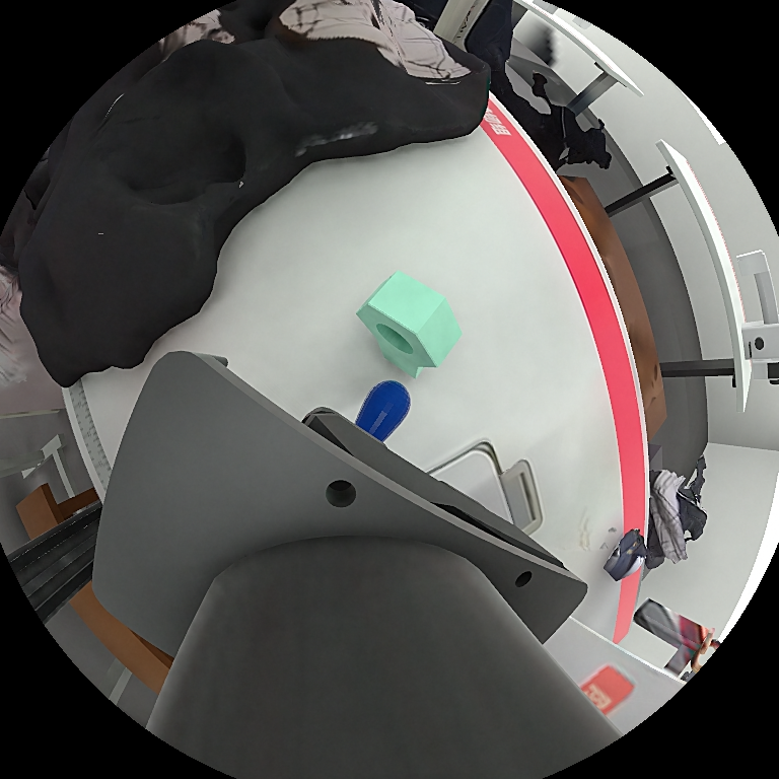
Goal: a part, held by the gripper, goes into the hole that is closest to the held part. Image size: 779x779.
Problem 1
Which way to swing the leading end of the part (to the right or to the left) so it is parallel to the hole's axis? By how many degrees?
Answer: Right, 4.6°

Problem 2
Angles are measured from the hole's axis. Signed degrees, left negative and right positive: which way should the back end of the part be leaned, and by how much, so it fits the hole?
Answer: -4.6°

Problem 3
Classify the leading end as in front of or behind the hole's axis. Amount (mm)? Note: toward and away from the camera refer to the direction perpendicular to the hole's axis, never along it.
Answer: Behind, 1.1 mm

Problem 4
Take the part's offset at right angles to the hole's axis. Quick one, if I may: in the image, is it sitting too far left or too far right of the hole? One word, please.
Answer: right

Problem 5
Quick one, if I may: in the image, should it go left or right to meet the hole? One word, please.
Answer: left
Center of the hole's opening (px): [394, 339]
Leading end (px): [400, 383]
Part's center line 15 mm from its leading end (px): [383, 410]
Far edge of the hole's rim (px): [391, 344]
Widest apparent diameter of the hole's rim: 46 px
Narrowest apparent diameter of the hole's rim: 13 px
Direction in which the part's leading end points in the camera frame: [0.54, -0.83, 0.14]
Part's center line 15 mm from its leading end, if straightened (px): [381, 408]
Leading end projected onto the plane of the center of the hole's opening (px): [419, 359]
